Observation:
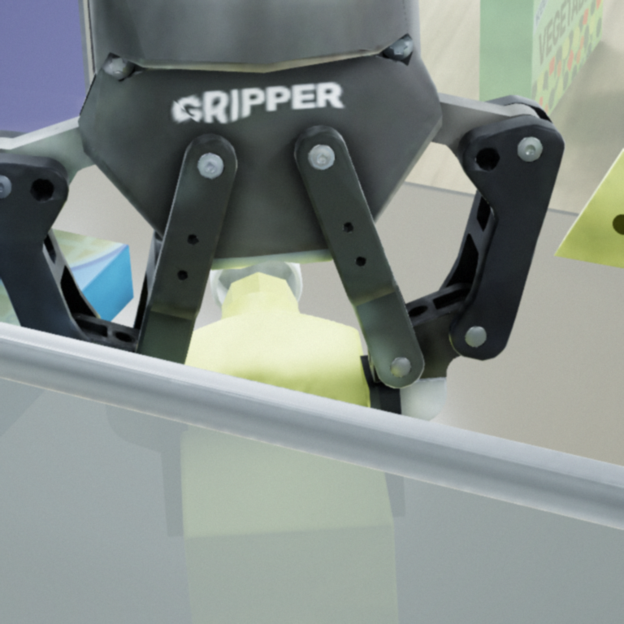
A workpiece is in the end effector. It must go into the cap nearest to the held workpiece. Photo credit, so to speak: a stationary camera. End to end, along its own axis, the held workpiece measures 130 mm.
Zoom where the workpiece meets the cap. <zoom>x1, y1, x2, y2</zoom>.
<zoom>160, 200, 360, 400</zoom>
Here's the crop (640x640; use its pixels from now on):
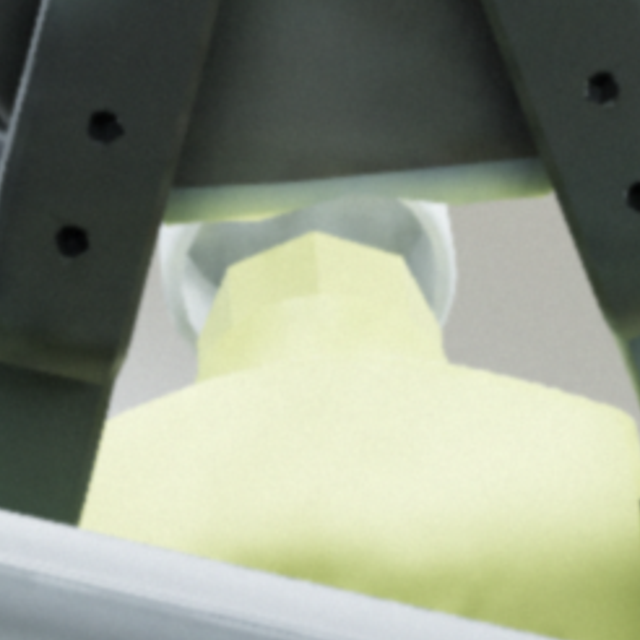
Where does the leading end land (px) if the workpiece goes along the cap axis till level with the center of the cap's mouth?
[313, 295]
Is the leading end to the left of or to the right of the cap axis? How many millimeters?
0 mm
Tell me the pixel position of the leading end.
[318, 334]
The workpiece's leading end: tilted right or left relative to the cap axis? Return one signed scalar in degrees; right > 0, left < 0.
+1
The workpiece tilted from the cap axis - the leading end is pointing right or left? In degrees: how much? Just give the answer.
Right, 1°
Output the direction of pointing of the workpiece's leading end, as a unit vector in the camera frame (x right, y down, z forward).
[-0.08, -0.53, 0.84]
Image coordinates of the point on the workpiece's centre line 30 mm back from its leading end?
[338, 520]
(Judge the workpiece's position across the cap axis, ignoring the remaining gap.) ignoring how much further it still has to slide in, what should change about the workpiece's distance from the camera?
make it closer
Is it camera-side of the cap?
No.
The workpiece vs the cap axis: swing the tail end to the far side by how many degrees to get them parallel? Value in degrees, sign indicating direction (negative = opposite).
0
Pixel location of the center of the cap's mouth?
[309, 280]
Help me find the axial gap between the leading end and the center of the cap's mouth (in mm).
7 mm
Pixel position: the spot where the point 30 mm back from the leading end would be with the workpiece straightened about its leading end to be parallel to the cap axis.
[344, 520]
